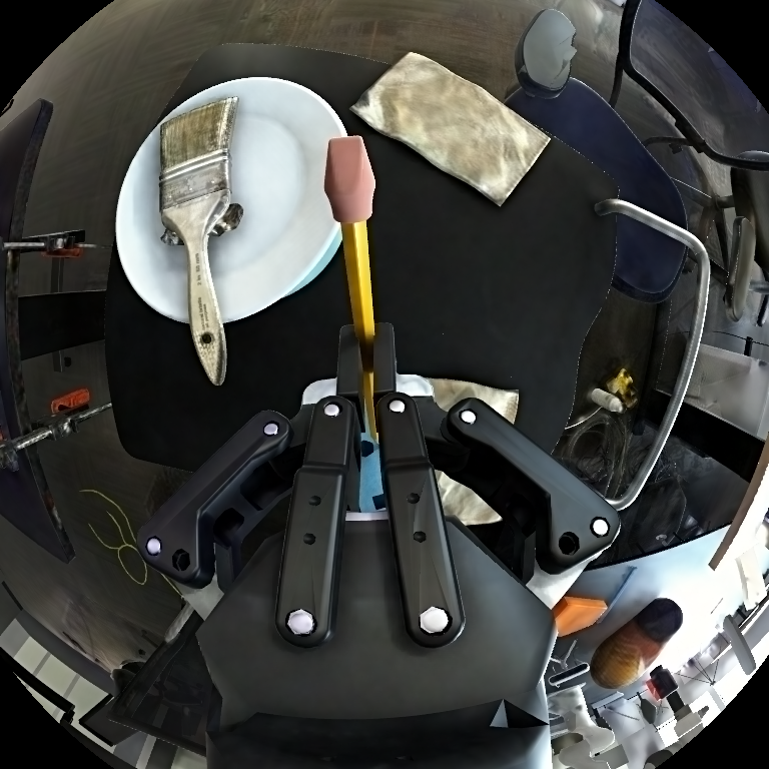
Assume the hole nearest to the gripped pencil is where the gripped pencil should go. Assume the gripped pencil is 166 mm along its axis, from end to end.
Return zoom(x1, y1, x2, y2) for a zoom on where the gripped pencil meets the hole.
zoom(310, 390, 420, 500)
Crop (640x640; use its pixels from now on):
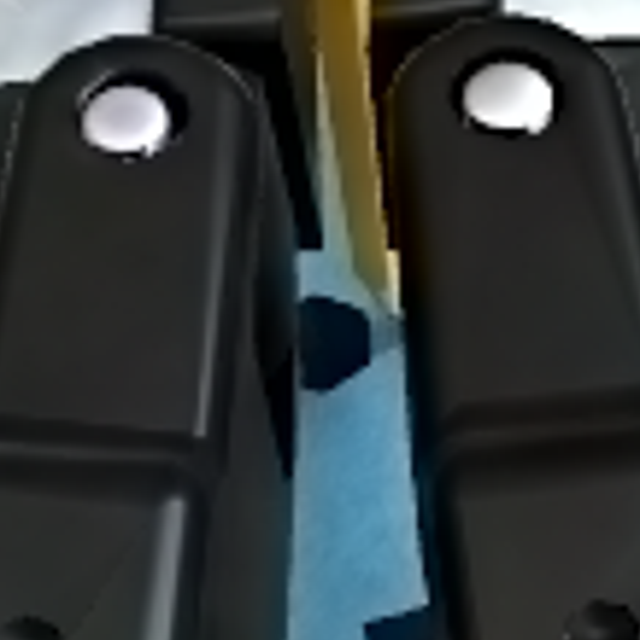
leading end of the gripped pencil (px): (395, 316)
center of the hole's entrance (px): (317, 342)
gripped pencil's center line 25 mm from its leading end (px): (381, 204)
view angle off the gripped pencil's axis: 25.3°
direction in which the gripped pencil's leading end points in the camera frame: [0.03, 0.58, 0.81]
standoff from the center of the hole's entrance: 0.4 mm
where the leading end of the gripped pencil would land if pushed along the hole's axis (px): (395, 318)

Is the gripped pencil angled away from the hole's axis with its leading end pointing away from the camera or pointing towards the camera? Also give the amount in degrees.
6.0° away

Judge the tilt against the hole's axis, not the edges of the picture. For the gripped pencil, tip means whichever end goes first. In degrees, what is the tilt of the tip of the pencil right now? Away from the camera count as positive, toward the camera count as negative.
+6.0°

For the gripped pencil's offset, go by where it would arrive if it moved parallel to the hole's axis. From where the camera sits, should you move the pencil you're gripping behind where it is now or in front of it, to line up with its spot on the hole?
In front

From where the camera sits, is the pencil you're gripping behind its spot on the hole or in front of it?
Behind
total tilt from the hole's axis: 6.0°
